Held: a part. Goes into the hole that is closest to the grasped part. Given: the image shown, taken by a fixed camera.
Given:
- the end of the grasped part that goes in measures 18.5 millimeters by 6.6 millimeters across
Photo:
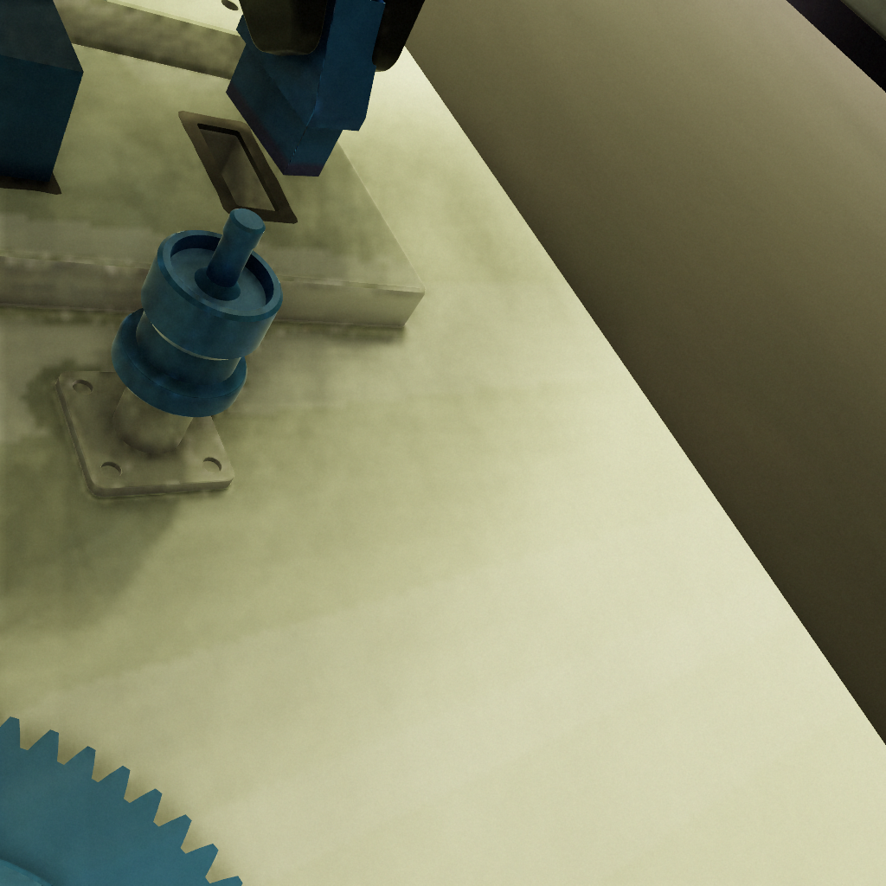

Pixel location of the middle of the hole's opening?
(237, 166)
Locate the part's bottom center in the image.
(271, 134)
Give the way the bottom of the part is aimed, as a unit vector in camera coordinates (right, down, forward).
[-0.49, 0.62, 0.62]
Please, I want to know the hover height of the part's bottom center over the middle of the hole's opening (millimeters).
7.2 mm
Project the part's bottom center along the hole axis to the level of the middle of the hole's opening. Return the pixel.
(254, 172)
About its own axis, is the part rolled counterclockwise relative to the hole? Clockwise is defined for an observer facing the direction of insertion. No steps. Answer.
yes
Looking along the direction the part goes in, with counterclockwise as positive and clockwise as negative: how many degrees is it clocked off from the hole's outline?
9°
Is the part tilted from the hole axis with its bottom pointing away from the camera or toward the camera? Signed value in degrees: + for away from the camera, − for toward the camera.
1
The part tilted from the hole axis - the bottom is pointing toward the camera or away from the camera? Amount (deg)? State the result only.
away, 1°
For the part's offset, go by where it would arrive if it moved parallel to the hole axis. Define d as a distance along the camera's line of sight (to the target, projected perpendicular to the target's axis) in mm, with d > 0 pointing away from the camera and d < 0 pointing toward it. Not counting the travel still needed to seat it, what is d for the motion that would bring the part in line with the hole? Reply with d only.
-0.8
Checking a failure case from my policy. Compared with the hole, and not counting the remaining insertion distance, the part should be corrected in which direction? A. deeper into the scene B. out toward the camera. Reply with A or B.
B
